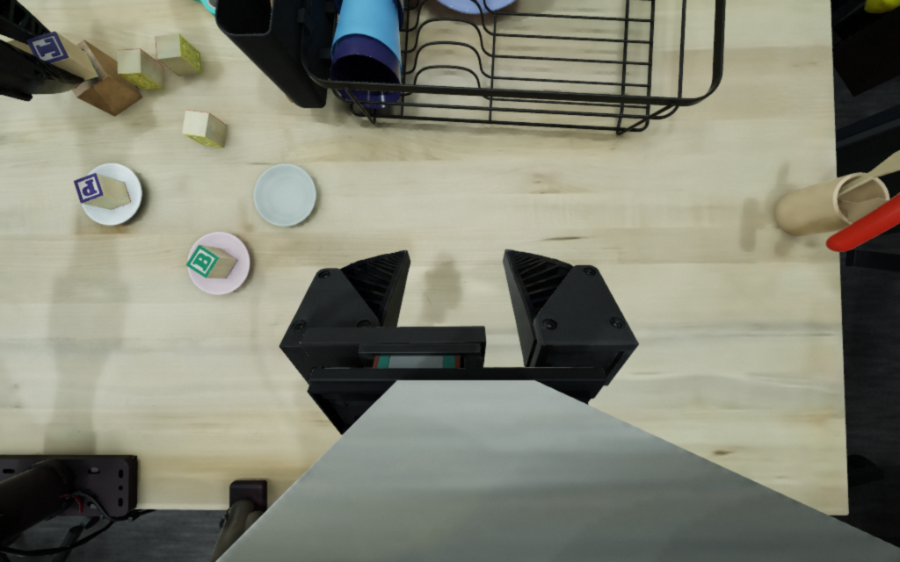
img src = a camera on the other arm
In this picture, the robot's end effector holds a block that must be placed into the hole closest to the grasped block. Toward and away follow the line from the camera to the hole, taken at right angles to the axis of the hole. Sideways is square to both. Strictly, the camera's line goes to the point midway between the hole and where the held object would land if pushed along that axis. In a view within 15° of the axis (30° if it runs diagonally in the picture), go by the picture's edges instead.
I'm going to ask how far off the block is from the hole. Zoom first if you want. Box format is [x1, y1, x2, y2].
[0, 0, 150, 150]
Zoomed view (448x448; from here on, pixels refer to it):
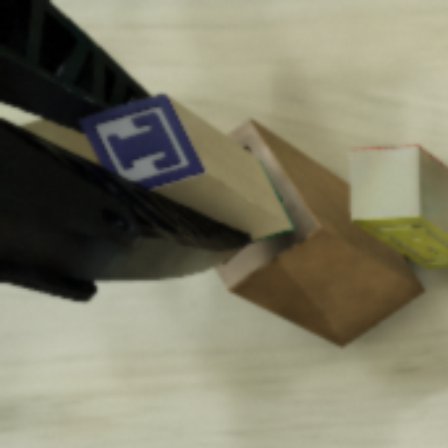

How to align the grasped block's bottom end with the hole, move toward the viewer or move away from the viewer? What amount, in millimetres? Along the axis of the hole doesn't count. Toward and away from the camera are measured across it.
18.0 mm away

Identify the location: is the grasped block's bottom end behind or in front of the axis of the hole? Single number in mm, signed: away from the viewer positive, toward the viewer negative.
-18.0

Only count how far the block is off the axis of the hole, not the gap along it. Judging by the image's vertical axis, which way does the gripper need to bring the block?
Up

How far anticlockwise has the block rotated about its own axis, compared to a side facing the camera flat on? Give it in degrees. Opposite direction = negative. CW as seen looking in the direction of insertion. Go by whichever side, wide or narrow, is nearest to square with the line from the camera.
-34

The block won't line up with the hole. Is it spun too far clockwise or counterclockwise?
It's spun 10° too far clockwise.

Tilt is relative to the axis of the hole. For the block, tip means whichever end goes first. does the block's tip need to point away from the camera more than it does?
no

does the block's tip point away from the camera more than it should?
yes
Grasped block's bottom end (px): [239, 206]
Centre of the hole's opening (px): [235, 197]
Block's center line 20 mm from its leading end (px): [175, 166]
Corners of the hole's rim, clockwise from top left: [184, 187], [247, 144], [287, 206], [223, 249]
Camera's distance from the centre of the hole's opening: 61.4 cm
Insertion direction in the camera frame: [0.02, 0.02, 1.00]
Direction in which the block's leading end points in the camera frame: [-0.13, -0.01, 0.99]
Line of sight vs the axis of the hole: 58°
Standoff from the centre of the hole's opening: 9.4 mm
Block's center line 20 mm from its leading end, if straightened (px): [167, 164]
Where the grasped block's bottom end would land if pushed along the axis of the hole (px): [269, 224]
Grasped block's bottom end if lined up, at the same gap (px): [203, 178]
